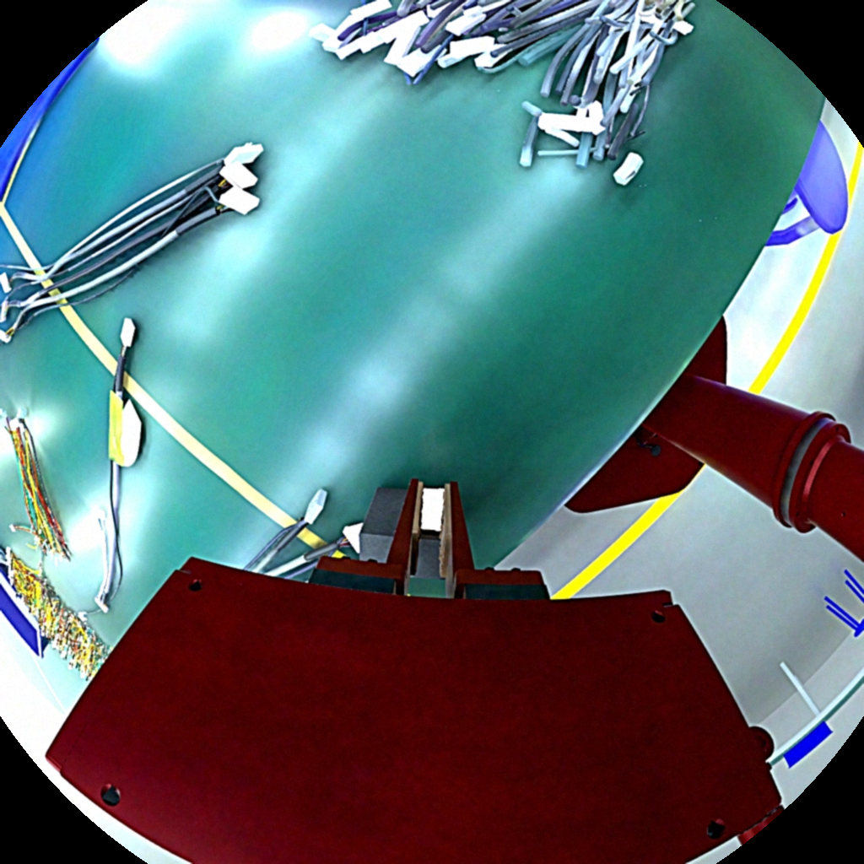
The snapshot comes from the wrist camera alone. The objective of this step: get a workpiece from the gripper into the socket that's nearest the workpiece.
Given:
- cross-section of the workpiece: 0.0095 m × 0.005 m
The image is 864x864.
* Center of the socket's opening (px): [434, 531]
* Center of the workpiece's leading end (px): [430, 527]
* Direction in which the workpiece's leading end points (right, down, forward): [-0.07, 0.93, 0.36]
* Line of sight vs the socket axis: 57°
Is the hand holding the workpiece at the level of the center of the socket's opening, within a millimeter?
Yes
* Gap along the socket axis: 0.7 mm
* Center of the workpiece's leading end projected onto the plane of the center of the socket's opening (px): [430, 528]
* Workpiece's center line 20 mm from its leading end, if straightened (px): [433, 490]
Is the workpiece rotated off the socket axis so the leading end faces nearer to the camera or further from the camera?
Further
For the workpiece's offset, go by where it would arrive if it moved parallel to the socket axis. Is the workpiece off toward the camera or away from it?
away
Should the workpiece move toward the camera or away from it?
toward
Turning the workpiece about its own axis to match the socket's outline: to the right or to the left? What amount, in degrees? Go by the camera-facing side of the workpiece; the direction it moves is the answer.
Left, 1°
